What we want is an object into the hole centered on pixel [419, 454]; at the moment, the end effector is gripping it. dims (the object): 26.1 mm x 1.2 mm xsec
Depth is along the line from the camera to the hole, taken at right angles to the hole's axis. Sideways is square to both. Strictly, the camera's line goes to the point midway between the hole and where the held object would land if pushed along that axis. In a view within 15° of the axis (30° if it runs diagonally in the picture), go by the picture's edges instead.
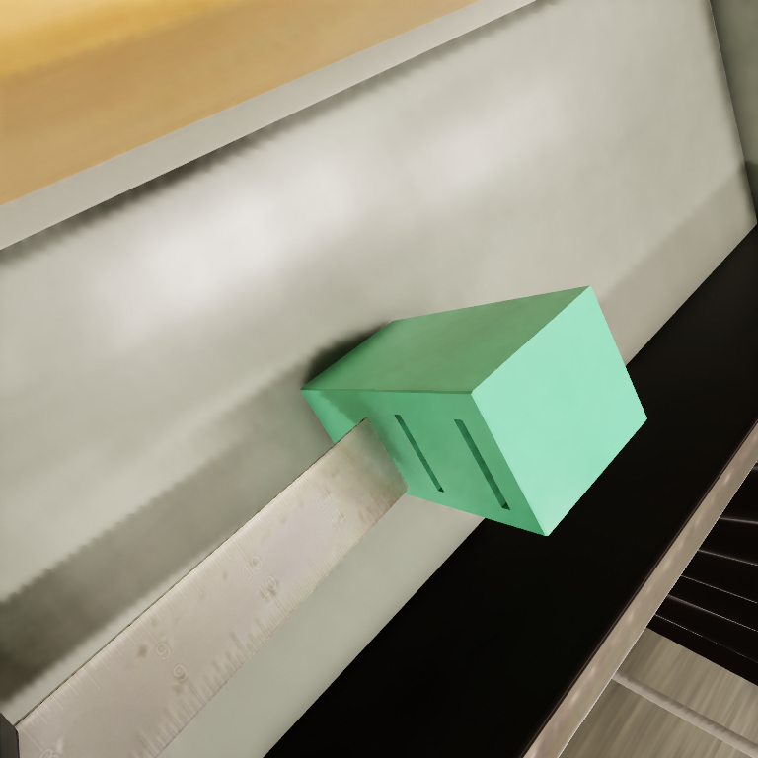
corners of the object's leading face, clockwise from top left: [365, 416], [367, 416], [409, 488], [407, 488]
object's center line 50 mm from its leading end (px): [262, 574]
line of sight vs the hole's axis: 66°
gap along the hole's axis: 4 mm
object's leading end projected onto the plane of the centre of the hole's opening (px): [398, 443]
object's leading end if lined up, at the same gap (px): [409, 463]
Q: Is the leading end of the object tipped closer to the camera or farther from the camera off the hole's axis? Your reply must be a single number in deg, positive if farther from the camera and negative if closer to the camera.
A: 10
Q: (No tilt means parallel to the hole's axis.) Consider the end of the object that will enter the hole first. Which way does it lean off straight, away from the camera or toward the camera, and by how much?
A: Away from the camera, 10°
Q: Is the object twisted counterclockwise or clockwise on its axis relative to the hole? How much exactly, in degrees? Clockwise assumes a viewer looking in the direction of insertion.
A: counterclockwise, 2°
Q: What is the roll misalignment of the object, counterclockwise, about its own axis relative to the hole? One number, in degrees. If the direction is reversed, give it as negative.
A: 2
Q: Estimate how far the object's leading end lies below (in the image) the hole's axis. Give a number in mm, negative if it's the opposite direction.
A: -6
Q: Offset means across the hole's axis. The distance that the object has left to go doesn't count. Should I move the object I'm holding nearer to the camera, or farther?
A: I should move it nearer.
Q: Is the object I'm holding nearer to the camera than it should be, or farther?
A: It's farther than it should be.
